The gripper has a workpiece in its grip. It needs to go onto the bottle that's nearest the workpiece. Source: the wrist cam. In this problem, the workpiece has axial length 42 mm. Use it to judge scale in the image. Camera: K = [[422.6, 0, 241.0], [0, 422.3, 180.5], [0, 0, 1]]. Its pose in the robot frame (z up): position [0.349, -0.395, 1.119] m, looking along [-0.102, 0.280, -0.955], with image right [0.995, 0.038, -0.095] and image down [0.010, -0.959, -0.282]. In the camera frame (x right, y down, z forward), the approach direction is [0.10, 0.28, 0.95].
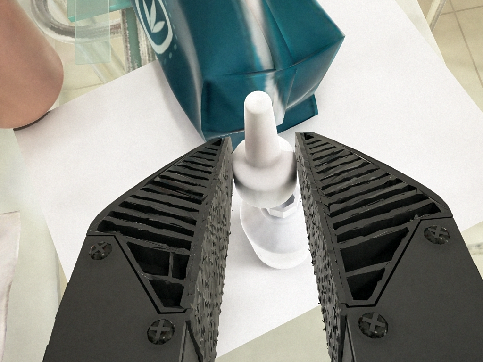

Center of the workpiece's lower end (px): [265, 181]
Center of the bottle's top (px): [281, 193]
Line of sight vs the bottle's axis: 15°
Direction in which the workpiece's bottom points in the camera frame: [0.09, 0.43, 0.90]
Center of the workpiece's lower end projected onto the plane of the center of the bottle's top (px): [268, 203]

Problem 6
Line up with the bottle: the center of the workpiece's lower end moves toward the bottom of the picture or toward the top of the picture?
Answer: Up

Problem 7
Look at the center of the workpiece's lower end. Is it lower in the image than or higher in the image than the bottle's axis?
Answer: Lower

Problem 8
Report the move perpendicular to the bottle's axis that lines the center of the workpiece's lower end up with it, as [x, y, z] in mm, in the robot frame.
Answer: [4.6, 3.8, 0.0]

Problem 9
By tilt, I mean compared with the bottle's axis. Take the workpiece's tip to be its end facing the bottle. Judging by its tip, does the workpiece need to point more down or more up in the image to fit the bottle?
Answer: up

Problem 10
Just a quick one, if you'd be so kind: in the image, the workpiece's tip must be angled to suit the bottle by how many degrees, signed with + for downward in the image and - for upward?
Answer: -9°

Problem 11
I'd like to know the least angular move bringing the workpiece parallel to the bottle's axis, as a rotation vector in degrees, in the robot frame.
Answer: [9, 0, 0]

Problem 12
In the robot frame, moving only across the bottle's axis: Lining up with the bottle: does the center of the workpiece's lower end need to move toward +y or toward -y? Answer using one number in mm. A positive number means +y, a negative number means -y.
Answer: 4

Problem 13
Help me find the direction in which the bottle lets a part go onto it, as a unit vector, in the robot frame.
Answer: [0.00, 0.00, -1.00]
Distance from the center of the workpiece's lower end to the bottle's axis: 6 mm
